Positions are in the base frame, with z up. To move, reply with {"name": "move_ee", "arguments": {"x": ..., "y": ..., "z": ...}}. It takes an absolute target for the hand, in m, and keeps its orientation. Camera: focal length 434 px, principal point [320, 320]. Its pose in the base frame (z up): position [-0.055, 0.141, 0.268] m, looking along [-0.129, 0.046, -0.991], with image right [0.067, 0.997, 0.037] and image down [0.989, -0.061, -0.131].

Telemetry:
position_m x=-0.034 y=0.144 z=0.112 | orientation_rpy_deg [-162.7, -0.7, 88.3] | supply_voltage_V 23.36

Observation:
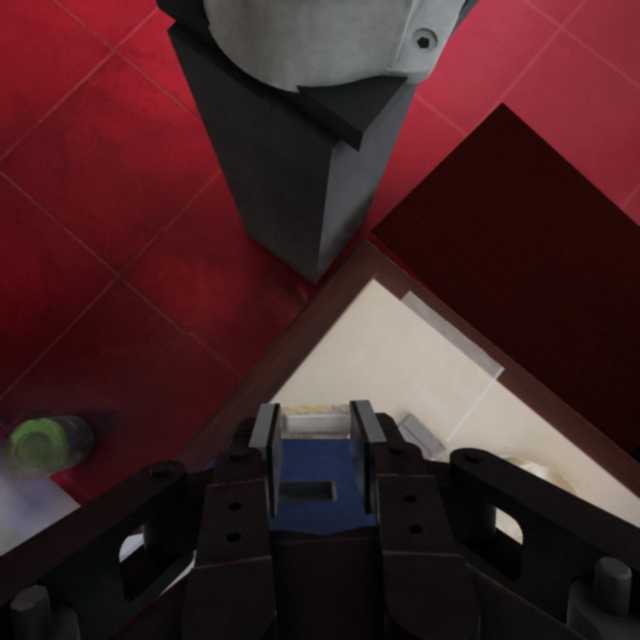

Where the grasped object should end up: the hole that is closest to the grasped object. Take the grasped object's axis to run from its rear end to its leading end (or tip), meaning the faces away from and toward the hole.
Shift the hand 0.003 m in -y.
{"name": "move_ee", "arguments": {"x": -0.034, "y": 0.141, "z": 0.112}}

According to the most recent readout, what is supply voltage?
23.36 V

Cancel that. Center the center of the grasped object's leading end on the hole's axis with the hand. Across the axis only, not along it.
{"name": "move_ee", "arguments": {"x": -0.039, "y": 0.136, "z": 0.105}}
